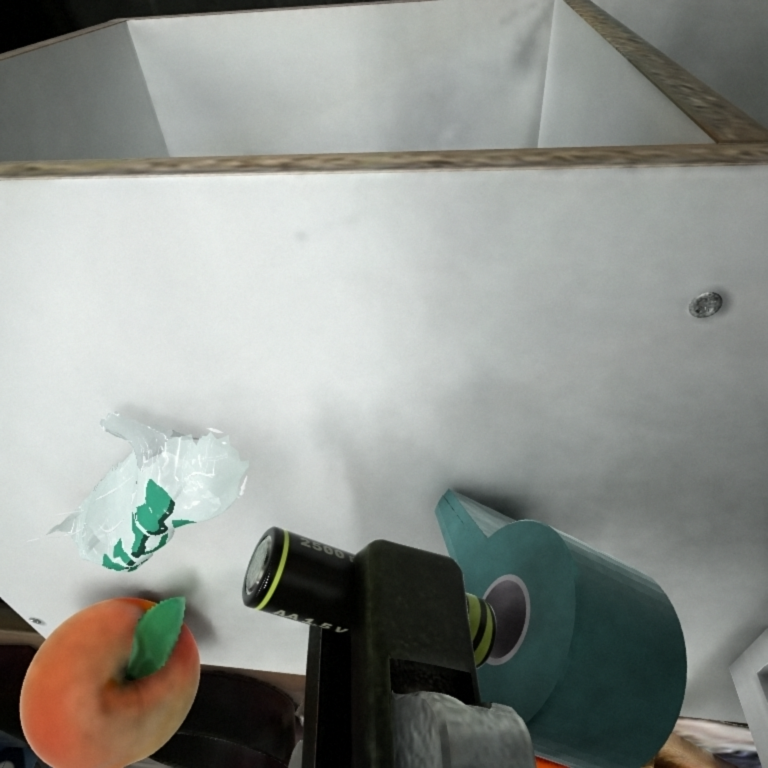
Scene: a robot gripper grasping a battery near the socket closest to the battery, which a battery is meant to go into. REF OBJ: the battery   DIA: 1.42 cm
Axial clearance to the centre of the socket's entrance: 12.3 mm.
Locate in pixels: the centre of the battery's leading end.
(480, 635)
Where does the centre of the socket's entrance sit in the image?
(501, 617)
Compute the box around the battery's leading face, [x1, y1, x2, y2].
[460, 601, 502, 670]
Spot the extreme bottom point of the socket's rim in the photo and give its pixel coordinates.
(489, 657)
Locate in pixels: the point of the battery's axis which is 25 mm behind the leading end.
(379, 602)
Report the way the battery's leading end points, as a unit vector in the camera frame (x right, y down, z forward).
[0.85, 0.41, 0.34]
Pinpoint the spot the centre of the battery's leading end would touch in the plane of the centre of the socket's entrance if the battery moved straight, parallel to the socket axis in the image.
(526, 653)
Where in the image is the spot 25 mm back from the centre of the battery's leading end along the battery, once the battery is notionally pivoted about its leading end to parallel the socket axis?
(378, 593)
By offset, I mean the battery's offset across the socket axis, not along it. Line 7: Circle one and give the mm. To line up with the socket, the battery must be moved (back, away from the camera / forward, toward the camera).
Back, away from the camera, 12 mm
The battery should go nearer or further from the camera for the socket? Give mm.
Further, 12 mm.
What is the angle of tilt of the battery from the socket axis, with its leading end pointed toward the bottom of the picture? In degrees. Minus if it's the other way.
-3
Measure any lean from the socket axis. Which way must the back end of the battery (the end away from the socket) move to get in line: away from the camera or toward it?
Away from the camera
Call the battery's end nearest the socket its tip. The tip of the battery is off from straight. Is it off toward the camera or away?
away
